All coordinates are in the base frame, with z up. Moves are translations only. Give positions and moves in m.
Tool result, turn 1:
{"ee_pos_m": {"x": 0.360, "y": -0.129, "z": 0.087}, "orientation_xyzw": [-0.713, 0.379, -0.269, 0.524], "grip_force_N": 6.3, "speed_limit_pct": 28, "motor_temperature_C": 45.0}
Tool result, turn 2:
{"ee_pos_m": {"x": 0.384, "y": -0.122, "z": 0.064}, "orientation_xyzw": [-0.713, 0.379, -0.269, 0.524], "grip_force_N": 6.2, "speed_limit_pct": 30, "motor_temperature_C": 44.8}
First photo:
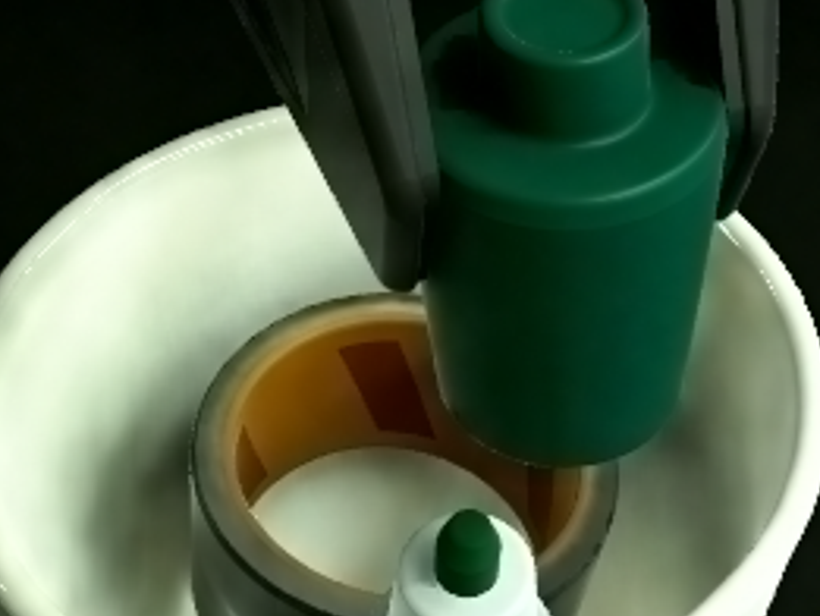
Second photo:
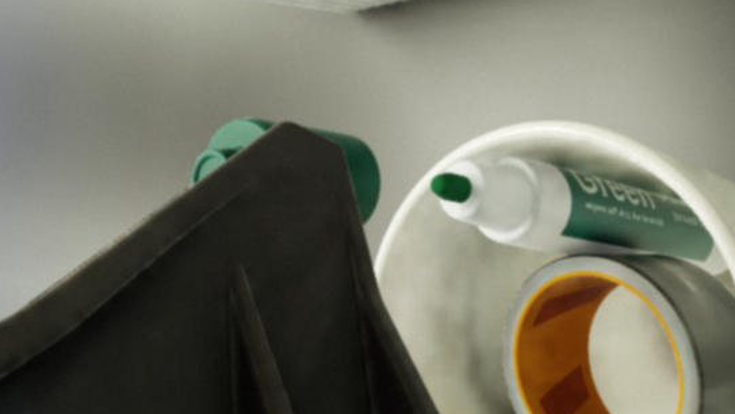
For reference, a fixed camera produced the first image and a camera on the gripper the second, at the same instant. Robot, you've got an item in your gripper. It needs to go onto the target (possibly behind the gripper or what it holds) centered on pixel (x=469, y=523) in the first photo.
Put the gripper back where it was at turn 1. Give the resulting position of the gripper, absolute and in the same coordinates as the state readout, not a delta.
{"x": 0.360, "y": -0.129, "z": 0.087}

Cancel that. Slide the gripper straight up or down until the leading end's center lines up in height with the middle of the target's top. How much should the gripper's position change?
{"x": 0.000, "y": 0.000, "z": -0.018}
